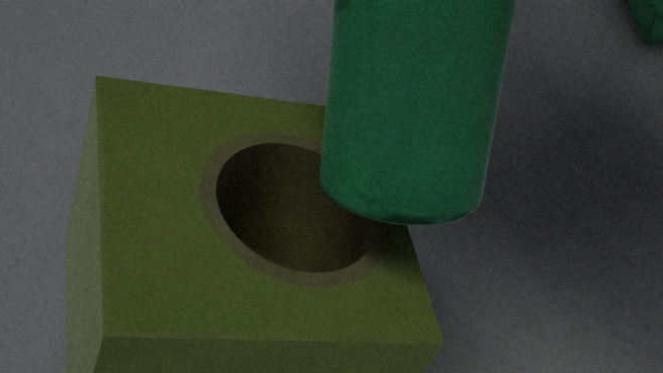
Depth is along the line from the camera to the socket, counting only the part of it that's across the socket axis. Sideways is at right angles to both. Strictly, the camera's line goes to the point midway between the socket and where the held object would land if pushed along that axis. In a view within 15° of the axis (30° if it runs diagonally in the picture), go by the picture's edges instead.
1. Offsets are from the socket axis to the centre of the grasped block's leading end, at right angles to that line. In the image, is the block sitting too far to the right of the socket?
Yes
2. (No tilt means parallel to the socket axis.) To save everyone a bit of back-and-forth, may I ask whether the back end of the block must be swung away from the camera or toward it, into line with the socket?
Toward
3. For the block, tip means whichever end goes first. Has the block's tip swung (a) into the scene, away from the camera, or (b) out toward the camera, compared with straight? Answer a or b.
b
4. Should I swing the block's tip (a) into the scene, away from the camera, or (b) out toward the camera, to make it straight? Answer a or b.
a
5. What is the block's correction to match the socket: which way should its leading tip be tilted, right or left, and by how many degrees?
Left, 20 degrees
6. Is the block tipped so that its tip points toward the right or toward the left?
Its tip points toward the right.
